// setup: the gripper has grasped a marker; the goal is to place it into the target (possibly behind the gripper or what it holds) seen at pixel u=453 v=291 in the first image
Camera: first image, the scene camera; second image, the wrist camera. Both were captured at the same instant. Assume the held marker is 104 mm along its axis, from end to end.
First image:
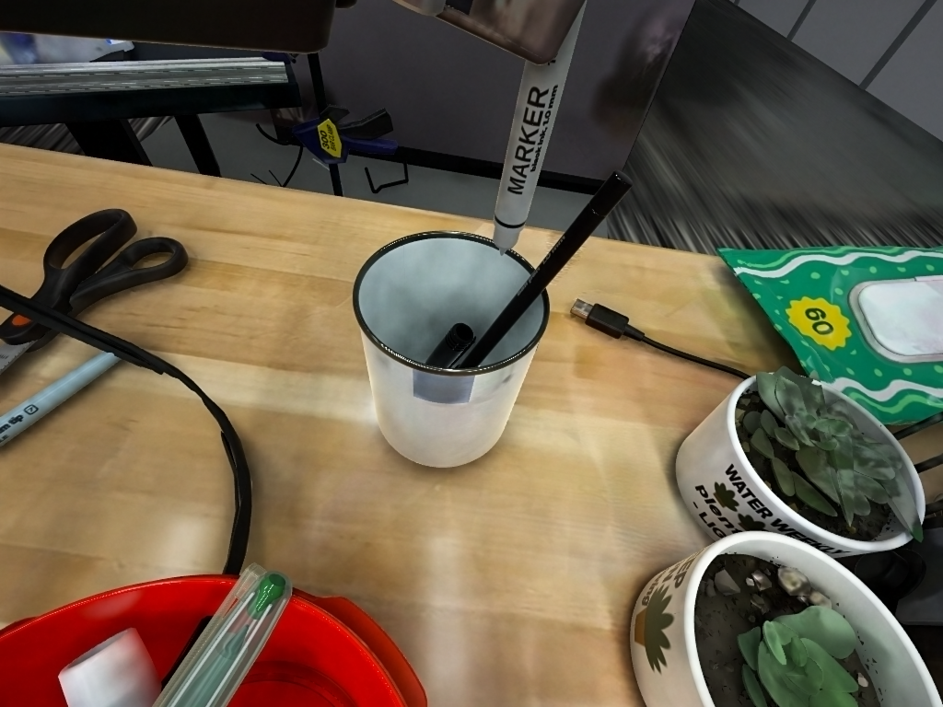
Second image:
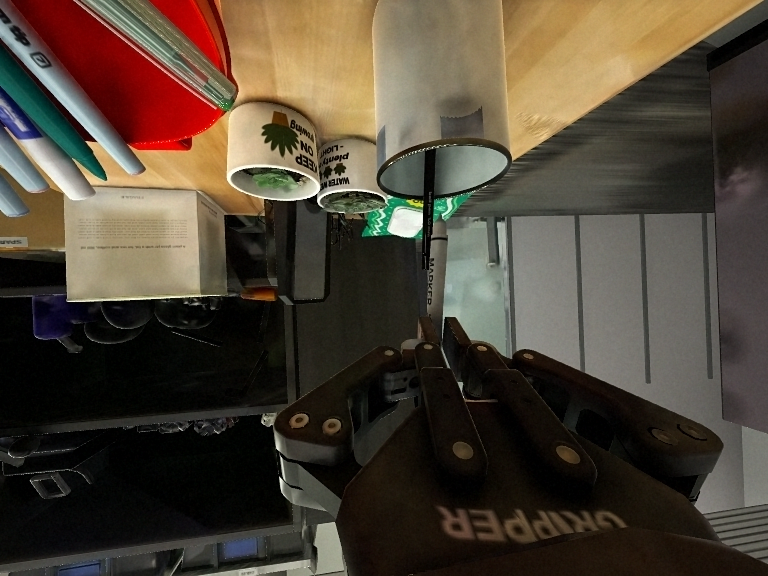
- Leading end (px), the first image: [501, 254]
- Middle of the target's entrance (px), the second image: [440, 179]
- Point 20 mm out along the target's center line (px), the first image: [457, 249]
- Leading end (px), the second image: [440, 212]
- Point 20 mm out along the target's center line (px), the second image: [442, 213]
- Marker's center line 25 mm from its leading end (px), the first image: [515, 196]
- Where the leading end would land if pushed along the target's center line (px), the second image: [439, 189]
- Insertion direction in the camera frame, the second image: [-0.05, -1.00, 0.01]
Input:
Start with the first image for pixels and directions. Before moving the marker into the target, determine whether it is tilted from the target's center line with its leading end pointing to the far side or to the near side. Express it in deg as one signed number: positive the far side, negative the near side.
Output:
+5.4
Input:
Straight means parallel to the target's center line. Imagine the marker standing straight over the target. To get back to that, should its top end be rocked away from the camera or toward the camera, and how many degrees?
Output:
Away from the camera, 5.4 degrees.
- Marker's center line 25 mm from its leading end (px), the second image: [438, 251]
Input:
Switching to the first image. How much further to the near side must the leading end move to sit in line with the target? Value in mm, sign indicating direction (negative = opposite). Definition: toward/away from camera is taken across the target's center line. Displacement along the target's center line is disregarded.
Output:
+7.3
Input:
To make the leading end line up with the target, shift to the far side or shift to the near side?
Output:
Near side
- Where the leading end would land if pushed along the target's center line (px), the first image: [495, 284]
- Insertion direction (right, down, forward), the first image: [-0.10, 0.59, 0.80]
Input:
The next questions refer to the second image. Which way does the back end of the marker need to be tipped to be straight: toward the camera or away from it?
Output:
The back end needs to be tipped away from the camera.
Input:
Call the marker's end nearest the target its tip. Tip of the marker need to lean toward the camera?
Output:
Yes
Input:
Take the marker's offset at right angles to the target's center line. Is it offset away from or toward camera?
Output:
Away
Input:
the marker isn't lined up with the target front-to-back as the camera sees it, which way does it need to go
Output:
forward, toward the camera
